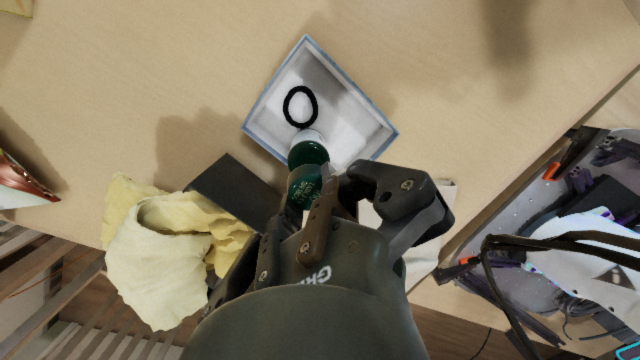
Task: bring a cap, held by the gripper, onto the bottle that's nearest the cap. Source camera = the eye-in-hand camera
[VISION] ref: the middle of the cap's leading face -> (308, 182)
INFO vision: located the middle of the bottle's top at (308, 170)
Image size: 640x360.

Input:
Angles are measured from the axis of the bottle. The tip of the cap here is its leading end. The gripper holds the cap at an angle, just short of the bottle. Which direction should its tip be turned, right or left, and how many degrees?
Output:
Right, 9 degrees
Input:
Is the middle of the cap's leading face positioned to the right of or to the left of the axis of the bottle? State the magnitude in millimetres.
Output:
0.1 mm right
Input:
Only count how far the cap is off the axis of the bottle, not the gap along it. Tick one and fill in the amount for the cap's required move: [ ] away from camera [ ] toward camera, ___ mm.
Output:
Away from camera, 1.9 mm
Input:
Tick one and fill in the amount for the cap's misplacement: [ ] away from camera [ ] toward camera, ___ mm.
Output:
Toward camera, 1.9 mm
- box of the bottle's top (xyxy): [293, 156, 323, 183]
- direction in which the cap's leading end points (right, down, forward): [-0.20, -0.58, 0.79]
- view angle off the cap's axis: 38°
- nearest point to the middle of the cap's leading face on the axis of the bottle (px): (308, 183)
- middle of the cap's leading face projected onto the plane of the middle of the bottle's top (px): (308, 169)
